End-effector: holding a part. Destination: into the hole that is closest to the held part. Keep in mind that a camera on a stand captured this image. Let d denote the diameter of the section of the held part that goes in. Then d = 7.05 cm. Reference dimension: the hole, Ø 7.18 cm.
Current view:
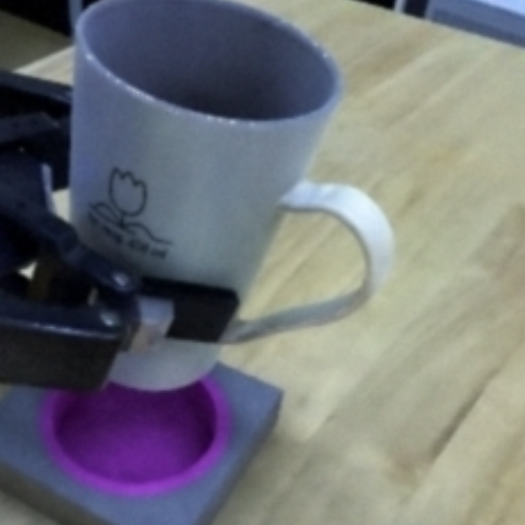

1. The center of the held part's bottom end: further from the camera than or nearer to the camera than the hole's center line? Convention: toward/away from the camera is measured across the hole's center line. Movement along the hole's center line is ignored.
Further
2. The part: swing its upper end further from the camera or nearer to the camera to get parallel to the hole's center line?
Further
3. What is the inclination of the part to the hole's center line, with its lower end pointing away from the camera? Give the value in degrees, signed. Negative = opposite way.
2
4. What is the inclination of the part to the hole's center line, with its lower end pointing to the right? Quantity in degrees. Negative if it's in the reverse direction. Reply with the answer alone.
-9
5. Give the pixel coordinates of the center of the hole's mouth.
(135, 415)
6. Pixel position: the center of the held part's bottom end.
(144, 333)
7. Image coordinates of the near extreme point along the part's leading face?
(142, 392)
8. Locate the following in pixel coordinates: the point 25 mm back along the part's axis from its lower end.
(154, 291)
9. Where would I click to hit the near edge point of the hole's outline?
(133, 483)
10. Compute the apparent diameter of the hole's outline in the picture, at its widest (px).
165
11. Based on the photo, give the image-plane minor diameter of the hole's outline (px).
127
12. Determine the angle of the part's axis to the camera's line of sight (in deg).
45
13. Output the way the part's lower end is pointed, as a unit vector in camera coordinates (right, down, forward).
[-0.17, 0.65, 0.74]
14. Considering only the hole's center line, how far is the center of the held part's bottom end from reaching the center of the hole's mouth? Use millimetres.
22 mm
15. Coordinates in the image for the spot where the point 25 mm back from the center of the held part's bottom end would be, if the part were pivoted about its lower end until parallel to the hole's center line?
(145, 288)
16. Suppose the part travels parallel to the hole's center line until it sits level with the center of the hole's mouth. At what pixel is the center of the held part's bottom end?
(143, 368)
